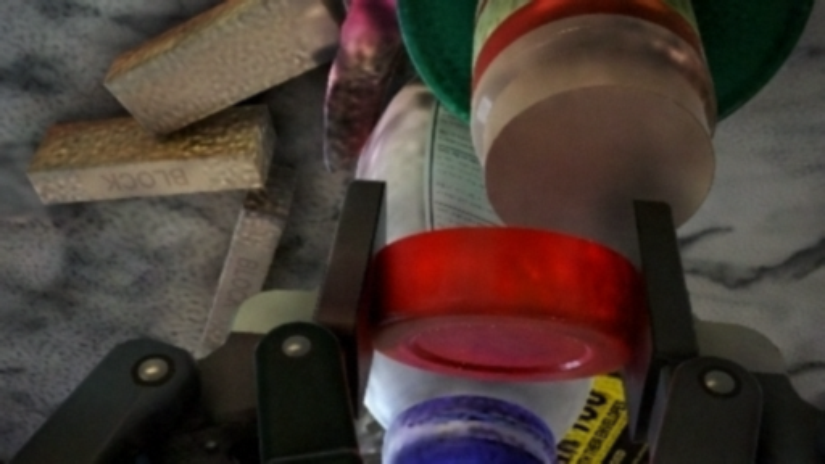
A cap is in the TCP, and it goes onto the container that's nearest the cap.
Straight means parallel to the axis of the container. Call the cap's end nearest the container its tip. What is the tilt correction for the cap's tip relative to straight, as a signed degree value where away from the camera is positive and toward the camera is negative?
+23°
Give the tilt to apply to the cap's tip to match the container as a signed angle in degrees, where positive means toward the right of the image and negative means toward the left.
-4°
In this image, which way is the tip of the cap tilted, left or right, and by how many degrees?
Right, 4 degrees
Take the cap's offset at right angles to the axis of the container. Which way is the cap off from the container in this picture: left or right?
left
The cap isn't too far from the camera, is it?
Yes, it is.
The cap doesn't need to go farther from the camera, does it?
No, it doesn't.
